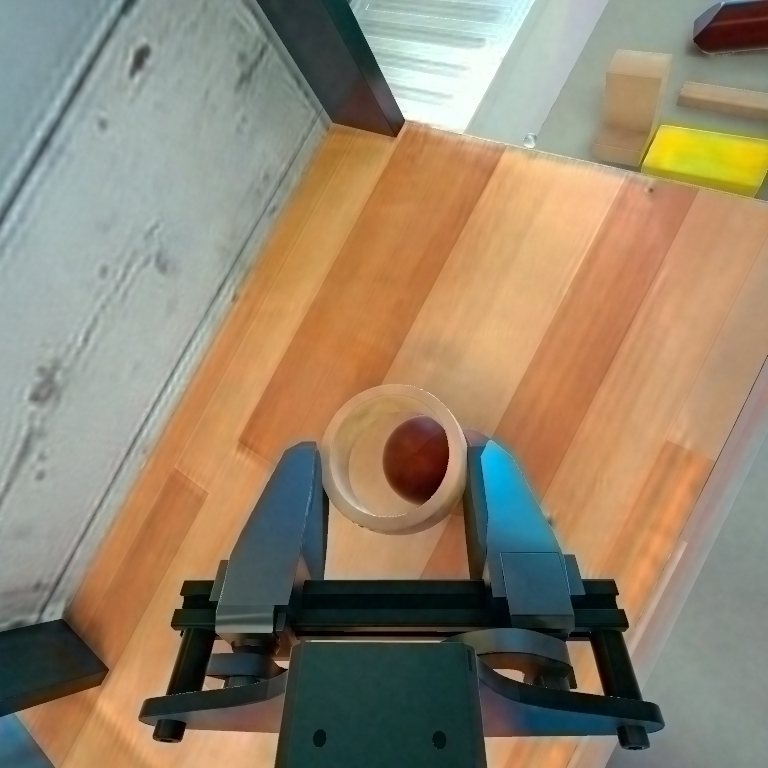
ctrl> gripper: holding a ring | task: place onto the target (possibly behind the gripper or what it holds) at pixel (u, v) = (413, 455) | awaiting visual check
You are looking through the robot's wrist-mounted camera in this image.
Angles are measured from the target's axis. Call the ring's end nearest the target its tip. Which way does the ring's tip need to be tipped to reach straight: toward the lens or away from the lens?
Toward the lens, by 2°.

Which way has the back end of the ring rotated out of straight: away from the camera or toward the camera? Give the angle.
Toward the camera, 2°

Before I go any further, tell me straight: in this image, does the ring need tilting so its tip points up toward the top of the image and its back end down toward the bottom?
Yes

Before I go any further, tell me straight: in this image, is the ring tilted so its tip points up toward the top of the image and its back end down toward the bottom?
No

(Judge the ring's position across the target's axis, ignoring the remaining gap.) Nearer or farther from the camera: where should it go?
nearer

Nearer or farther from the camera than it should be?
farther
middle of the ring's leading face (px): (401, 464)
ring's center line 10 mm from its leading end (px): (392, 457)
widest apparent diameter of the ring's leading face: 137 px
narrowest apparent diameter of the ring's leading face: 130 px
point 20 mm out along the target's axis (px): (392, 448)
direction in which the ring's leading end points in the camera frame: [0.28, 0.35, 0.90]
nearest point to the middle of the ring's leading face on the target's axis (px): (410, 454)
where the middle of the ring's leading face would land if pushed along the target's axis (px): (405, 465)
